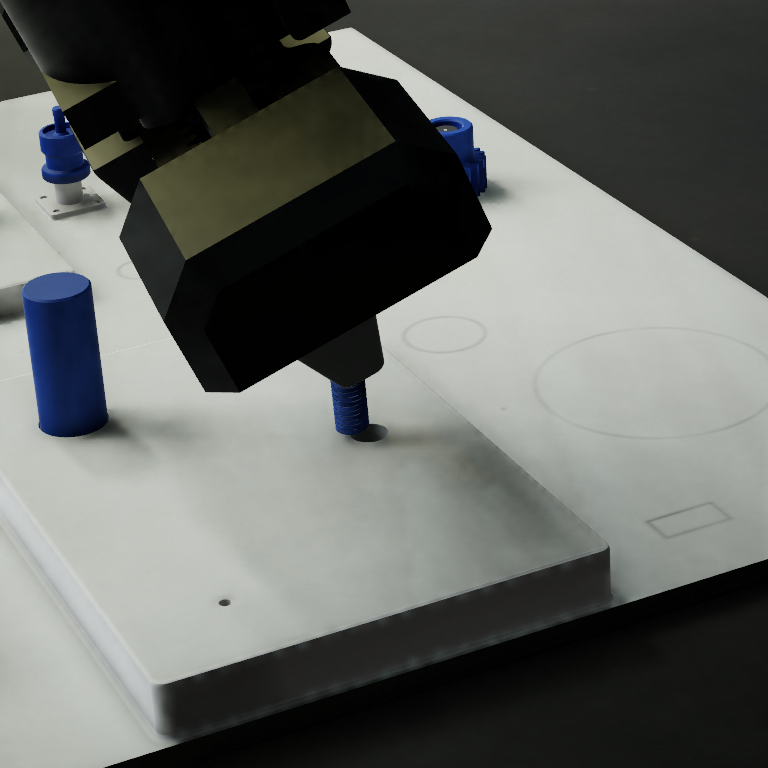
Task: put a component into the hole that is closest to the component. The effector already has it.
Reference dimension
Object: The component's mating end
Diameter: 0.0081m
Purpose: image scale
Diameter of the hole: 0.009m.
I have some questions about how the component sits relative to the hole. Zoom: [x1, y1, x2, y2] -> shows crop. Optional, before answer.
[310, 340, 440, 470]
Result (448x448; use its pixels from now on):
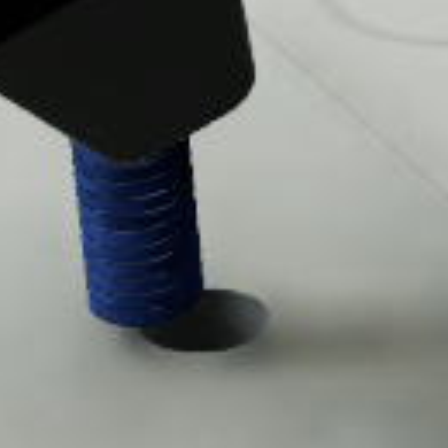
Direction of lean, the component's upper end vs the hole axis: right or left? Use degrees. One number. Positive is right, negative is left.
-1.4
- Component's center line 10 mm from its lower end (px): [133, 172]
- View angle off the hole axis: 62.1°
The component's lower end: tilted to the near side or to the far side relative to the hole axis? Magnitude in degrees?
Far side, 6.3°
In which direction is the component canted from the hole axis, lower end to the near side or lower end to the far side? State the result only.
Far side
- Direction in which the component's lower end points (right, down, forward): [0.08, 0.83, 0.55]
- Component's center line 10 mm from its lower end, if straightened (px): [136, 164]
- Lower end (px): [146, 294]
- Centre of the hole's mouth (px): [205, 319]
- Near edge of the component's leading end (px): [148, 328]
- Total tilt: 6.4°
